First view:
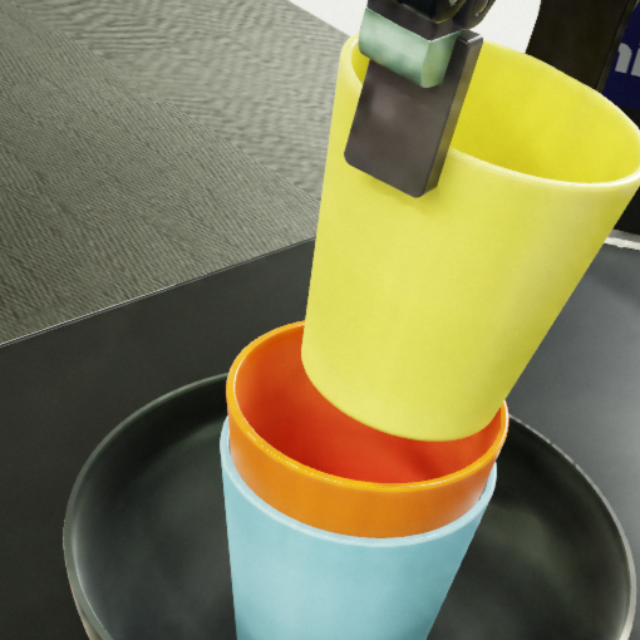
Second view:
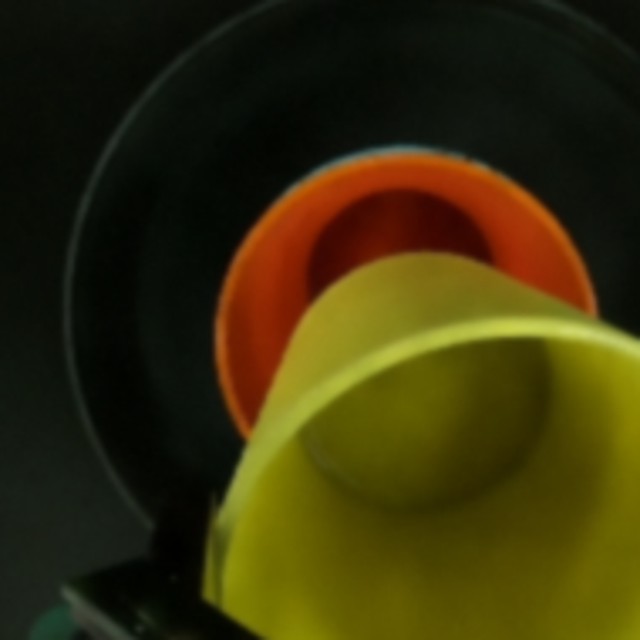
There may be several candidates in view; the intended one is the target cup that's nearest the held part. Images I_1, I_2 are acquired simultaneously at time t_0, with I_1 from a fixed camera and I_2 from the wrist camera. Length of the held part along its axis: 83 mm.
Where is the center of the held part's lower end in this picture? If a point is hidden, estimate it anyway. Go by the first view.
(398, 380)
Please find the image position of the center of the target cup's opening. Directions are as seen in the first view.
(370, 396)
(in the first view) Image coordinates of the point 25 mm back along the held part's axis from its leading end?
(426, 304)
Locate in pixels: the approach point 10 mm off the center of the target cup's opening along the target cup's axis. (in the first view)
(376, 366)
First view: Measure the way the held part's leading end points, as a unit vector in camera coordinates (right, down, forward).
[-0.33, 0.76, 0.57]
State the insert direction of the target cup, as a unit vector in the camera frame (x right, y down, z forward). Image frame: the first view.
[-0.19, 0.76, 0.62]
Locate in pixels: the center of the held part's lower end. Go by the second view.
(420, 386)
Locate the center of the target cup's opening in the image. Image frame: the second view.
(407, 346)
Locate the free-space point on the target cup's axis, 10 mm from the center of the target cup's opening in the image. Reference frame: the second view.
(408, 357)
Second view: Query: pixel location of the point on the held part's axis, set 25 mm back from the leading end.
(438, 434)
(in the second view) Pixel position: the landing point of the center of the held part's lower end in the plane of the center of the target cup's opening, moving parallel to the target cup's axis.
(419, 377)
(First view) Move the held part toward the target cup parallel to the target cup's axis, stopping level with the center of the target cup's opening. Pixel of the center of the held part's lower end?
(394, 402)
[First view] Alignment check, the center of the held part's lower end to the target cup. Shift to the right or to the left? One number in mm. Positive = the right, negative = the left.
-6.7
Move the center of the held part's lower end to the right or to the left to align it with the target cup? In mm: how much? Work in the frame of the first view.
Left, 6.7 mm
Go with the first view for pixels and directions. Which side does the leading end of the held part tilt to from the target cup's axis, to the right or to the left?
Left
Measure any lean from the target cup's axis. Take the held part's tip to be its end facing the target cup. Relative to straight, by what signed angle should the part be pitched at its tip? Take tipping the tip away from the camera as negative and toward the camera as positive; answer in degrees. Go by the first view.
-2°
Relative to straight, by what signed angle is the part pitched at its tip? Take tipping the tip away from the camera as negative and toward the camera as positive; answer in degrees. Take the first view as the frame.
+2°
